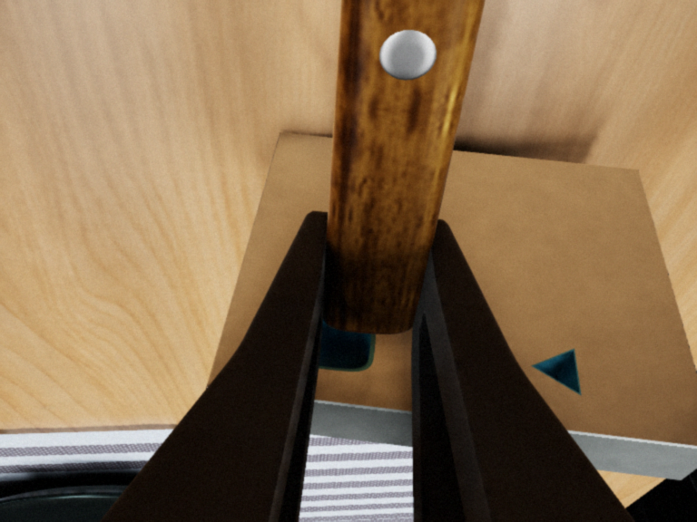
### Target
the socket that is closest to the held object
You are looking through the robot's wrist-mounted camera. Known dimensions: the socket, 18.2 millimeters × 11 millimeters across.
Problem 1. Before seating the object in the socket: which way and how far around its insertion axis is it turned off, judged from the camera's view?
counterclockwise 4.3°
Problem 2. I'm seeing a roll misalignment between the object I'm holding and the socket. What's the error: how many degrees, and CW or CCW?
4.3° CCW
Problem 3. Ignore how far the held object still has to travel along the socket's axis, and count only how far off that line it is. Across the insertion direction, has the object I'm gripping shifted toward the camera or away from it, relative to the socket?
It has shifted toward the camera.
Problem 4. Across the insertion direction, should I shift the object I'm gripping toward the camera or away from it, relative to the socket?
I should shift it away from the camera.
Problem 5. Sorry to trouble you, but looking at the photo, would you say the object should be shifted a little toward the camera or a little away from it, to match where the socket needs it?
away
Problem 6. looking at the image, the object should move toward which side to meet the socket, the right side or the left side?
the left side
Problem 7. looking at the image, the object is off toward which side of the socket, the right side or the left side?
the right side
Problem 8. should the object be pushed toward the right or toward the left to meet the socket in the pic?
toward the left
